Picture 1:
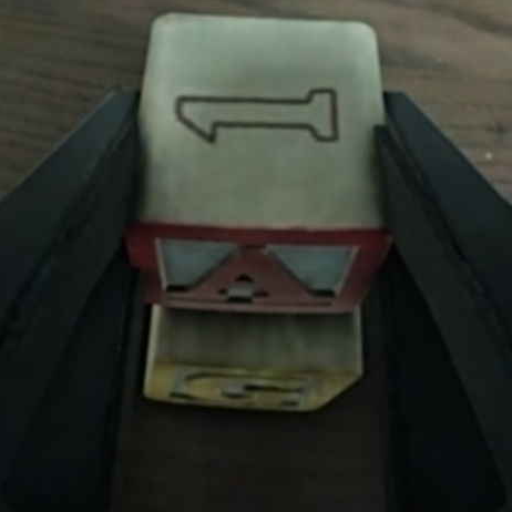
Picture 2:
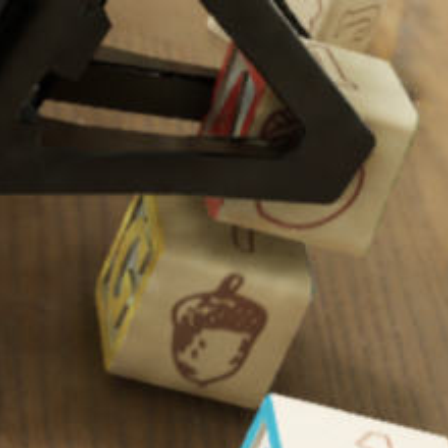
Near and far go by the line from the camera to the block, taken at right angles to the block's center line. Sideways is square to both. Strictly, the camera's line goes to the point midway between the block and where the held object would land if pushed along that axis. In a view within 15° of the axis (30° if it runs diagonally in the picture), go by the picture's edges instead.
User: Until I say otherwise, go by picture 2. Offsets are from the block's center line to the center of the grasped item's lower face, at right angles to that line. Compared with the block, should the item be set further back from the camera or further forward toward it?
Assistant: Further forward
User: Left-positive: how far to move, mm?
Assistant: 6.2 mm
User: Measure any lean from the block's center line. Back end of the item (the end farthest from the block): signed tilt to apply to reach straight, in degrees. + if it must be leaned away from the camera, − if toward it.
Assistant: -7°
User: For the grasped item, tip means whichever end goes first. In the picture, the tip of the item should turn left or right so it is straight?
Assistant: left
